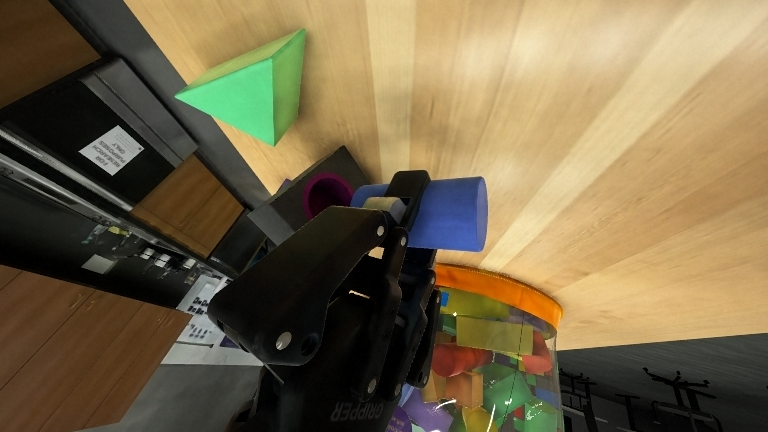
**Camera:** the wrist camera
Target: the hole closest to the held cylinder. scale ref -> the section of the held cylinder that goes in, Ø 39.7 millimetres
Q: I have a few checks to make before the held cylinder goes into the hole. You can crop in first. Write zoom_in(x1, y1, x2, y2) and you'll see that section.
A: zoom_in(270, 50, 550, 330)
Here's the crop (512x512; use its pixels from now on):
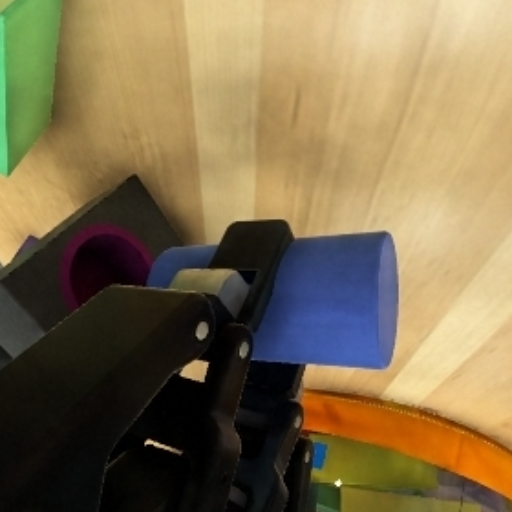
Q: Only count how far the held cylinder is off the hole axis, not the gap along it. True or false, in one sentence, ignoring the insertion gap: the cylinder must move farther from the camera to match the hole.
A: True, it must move farther from the camera.
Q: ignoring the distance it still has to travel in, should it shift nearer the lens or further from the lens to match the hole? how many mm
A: further from the lens, 3.8 mm
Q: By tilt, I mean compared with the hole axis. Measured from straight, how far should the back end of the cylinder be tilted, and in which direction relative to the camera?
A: 10°, toward the camera
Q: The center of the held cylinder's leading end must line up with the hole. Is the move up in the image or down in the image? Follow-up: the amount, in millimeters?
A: 14.4 mm up
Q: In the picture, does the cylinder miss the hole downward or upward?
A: It misses downward in the picture.
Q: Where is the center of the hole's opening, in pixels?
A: x=114, y=281
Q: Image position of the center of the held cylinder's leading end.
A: x=176, y=300
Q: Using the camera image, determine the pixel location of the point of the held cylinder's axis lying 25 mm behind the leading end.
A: x=235, y=301
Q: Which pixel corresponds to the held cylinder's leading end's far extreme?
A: x=203, y=289
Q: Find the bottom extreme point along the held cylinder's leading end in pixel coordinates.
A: x=182, y=351
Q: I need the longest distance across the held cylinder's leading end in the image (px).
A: 106
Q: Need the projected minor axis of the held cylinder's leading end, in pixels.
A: 61
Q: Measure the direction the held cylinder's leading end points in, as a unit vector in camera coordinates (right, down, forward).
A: [-0.85, -0.02, 0.52]
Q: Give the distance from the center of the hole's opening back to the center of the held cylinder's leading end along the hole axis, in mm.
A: 39.8
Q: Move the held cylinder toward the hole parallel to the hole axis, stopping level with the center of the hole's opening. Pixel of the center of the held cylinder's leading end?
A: x=116, y=314
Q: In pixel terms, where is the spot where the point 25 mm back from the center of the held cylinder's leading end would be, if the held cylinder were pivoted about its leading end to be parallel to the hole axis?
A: x=225, y=289
